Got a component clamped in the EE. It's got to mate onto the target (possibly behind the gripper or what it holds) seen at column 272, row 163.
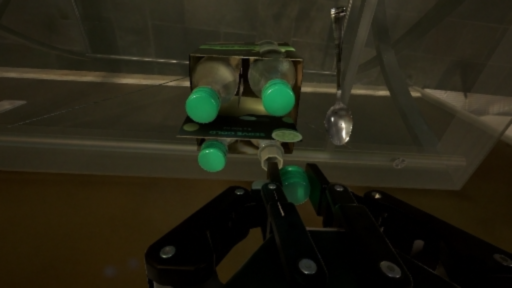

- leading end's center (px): (290, 177)
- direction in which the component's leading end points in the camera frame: [-0.01, -0.55, 0.83]
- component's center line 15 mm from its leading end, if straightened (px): (293, 191)
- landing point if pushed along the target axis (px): (284, 153)
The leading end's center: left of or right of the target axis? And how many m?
right, 0.013 m
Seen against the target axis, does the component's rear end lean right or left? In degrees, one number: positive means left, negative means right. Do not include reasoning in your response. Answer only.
0.6
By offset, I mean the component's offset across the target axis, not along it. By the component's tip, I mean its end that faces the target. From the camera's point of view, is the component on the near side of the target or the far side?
The near side.
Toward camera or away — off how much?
9 mm toward the camera.
